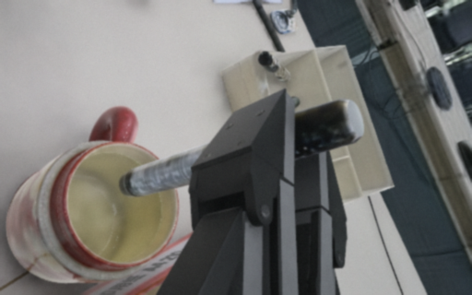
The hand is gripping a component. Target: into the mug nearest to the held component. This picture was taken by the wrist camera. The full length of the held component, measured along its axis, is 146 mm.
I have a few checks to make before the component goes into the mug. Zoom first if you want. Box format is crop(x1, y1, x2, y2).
crop(0, 15, 280, 295)
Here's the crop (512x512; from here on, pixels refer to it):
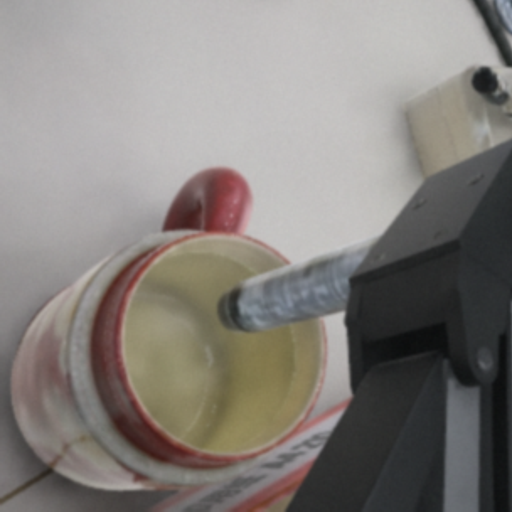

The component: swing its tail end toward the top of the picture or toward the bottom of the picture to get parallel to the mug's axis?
Up

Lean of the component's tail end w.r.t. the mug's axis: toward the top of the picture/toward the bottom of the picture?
Down

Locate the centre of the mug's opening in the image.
[235, 340]

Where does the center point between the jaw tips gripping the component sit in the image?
[509, 203]

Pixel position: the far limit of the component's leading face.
[254, 304]

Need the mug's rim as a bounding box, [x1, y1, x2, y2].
[124, 237, 323, 453]

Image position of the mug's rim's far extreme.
[315, 306]

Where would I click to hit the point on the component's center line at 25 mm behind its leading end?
[279, 298]

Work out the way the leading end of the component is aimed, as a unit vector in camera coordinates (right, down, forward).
[-0.74, 0.23, 0.63]

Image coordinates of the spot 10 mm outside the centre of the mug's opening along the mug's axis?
[250, 334]

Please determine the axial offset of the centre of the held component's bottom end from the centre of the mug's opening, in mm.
4.2

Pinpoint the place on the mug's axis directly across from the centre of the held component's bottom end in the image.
[242, 337]

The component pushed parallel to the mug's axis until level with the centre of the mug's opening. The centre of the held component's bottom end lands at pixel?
[229, 313]

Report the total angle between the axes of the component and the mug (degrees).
4
